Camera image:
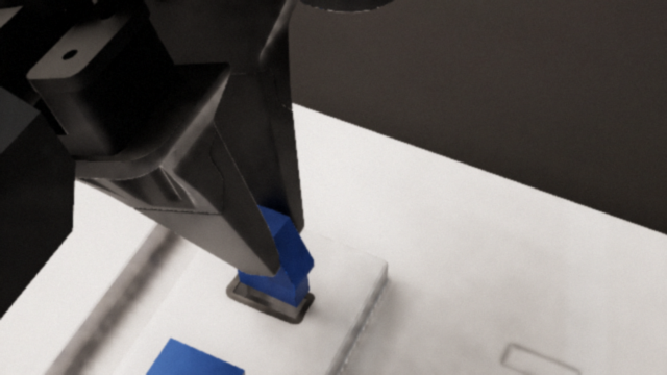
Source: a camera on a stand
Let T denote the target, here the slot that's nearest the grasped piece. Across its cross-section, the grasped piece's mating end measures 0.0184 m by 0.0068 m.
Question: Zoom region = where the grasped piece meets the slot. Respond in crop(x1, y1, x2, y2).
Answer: crop(210, 220, 350, 360)
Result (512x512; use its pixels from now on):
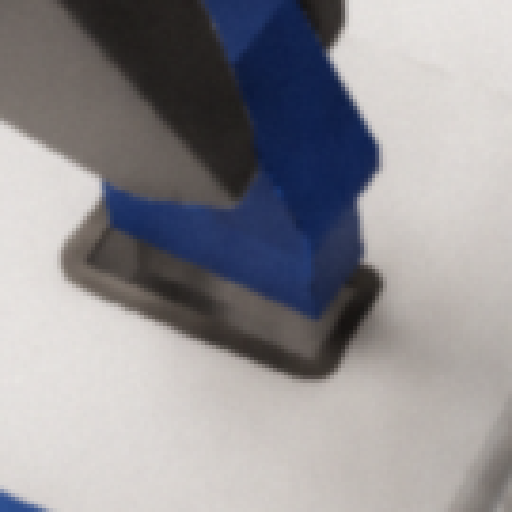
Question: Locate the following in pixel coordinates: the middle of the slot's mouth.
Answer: [220, 274]
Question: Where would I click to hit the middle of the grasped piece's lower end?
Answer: [236, 240]
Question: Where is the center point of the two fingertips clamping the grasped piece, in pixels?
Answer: [236, 109]
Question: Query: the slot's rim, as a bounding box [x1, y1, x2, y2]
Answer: [81, 190, 359, 362]
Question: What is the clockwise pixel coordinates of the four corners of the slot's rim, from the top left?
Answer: [130, 190], [359, 284], [313, 362], [81, 264]
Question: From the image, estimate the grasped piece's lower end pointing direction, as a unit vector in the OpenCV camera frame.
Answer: [0.06, 0.67, 0.74]
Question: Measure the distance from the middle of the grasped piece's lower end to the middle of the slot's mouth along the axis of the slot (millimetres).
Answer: 2.4 mm
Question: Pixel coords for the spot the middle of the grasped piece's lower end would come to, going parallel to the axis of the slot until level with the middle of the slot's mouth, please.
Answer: [238, 257]
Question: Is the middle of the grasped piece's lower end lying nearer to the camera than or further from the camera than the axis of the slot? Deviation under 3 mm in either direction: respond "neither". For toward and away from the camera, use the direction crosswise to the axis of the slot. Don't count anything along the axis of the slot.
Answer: neither
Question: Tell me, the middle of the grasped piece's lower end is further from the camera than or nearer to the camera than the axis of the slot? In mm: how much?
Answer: Further, 1.4 mm
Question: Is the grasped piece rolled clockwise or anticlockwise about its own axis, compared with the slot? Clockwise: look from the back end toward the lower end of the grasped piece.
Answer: Clockwise
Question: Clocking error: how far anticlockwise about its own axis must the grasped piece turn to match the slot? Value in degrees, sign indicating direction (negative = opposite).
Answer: 5
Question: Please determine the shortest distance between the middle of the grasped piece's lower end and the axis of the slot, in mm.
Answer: 2.0 mm
